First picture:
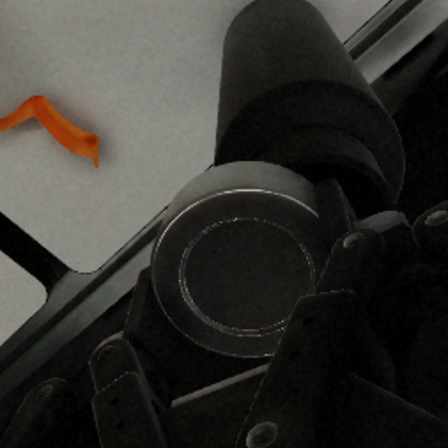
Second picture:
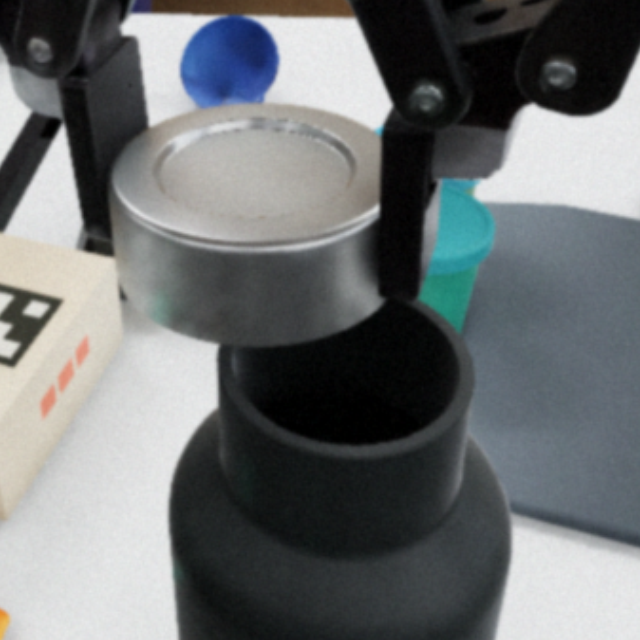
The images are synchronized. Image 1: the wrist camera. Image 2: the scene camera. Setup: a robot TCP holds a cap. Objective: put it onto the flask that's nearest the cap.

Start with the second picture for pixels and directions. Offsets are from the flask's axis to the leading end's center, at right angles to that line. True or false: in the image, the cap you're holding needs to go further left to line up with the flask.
False

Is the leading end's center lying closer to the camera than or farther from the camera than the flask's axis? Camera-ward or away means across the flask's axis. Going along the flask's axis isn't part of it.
farther

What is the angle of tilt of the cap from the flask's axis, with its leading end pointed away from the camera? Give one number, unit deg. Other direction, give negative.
-4

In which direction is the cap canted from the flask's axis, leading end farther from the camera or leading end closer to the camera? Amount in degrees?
closer, 4°
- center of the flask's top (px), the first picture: [320, 224]
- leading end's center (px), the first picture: [249, 246]
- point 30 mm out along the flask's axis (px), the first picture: [332, 271]
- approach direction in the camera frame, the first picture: [0.05, -0.51, 0.86]
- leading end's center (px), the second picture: [255, 258]
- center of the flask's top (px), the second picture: [343, 358]
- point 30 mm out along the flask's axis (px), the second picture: [350, 231]
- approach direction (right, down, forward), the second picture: [0.06, 0.84, 0.53]
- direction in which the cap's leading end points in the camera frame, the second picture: [0.07, 0.87, 0.48]
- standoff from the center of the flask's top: 11.1 mm
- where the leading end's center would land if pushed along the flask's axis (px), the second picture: [256, 301]
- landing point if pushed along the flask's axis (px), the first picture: [248, 230]
